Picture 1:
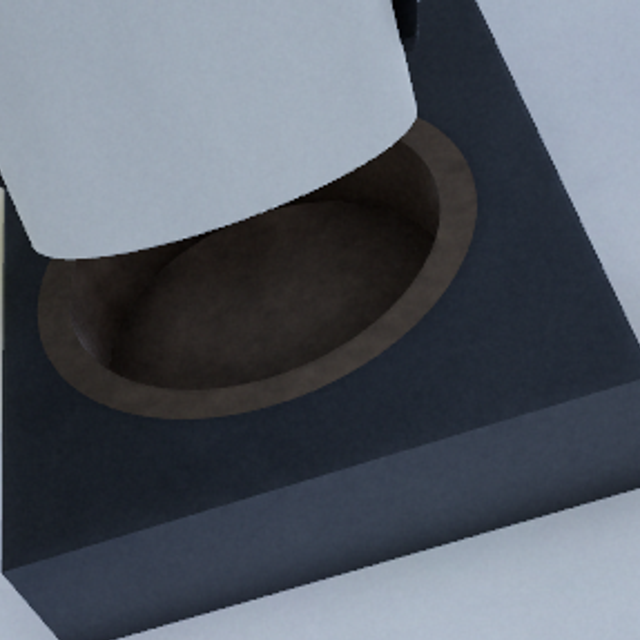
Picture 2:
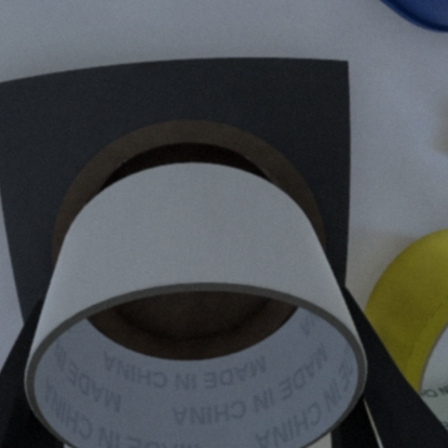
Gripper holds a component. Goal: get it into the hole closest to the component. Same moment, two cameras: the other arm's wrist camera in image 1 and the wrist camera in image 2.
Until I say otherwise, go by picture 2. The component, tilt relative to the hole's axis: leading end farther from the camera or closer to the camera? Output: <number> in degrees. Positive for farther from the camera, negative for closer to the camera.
-21
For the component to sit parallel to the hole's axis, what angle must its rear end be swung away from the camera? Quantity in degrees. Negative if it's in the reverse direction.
-21
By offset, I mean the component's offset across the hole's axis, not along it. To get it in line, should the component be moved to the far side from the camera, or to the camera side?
To the camera side, 1 mm.
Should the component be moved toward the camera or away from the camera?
toward the camera
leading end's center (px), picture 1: [221, 174]
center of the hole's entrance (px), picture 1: [247, 245]
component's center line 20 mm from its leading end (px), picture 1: [186, 68]
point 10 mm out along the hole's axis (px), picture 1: [232, 205]
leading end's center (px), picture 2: [190, 283]
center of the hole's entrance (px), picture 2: [189, 264]
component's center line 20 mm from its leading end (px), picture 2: [193, 331]
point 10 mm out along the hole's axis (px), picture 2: [190, 273]
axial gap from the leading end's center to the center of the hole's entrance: 17 mm
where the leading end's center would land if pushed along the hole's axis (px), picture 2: [189, 265]
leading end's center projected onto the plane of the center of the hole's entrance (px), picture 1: [247, 243]
